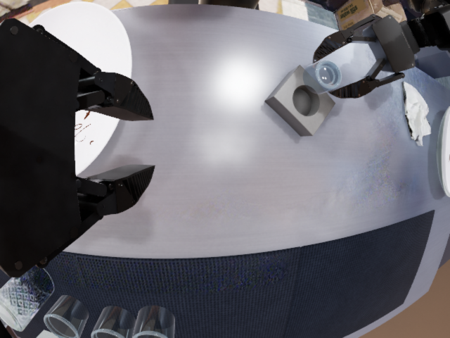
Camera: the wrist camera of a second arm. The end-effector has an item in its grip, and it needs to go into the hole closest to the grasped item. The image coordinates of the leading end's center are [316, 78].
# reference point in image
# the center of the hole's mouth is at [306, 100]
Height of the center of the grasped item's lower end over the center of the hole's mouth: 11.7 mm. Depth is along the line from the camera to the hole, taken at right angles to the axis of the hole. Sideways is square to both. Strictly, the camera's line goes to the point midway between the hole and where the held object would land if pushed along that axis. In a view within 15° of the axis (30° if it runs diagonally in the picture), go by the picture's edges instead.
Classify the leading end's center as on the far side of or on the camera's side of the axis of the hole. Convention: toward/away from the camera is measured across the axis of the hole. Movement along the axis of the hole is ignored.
far side
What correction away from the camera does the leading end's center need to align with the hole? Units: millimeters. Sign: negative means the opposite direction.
-28.7
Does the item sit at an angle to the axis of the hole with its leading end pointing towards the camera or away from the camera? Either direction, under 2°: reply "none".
away
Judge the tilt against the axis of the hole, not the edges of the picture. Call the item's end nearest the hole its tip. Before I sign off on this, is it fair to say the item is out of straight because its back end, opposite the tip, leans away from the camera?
No
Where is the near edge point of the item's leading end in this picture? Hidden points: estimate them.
[304, 83]
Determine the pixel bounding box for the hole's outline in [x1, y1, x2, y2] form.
[292, 84, 319, 116]
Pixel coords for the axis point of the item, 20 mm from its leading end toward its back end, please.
[322, 76]
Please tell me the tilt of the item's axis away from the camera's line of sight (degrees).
28
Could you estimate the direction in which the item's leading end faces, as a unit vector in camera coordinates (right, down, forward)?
[-0.02, -0.23, 0.97]
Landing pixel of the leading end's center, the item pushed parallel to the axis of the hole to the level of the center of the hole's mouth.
[313, 80]
